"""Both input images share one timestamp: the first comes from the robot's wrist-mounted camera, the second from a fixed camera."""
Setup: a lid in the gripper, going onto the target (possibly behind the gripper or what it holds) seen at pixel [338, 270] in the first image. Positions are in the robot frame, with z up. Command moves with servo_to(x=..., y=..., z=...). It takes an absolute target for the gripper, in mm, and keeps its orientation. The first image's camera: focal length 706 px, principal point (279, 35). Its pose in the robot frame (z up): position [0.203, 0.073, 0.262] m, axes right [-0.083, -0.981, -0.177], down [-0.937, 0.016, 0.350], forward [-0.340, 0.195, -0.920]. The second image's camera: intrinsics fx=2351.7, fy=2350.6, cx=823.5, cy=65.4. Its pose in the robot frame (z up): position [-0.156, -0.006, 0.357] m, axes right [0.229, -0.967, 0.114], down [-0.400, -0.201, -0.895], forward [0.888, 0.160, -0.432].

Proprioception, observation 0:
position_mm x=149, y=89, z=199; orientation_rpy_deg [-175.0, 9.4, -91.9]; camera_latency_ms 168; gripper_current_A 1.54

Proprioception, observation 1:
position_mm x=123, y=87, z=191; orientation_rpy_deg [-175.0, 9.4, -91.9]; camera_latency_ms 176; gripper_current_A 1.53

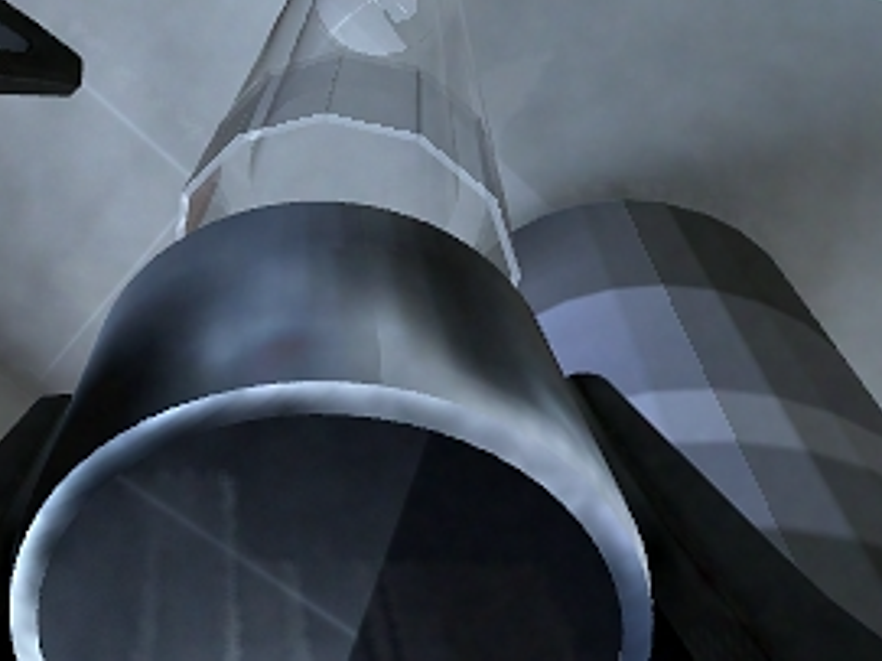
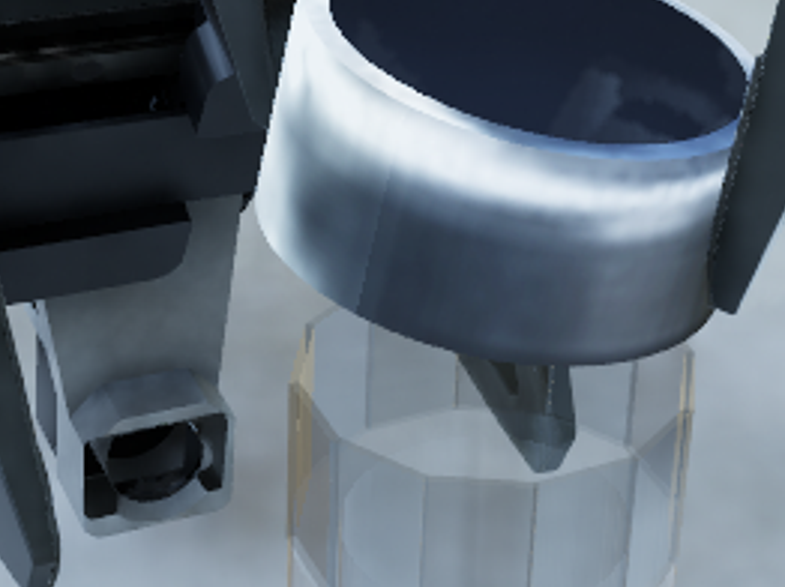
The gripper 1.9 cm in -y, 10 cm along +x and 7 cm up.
servo_to(x=223, y=68, z=261)
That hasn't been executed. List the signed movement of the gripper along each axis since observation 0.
x=-26, y=-2, z=-8
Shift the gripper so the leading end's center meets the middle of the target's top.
servo_to(x=127, y=87, z=166)
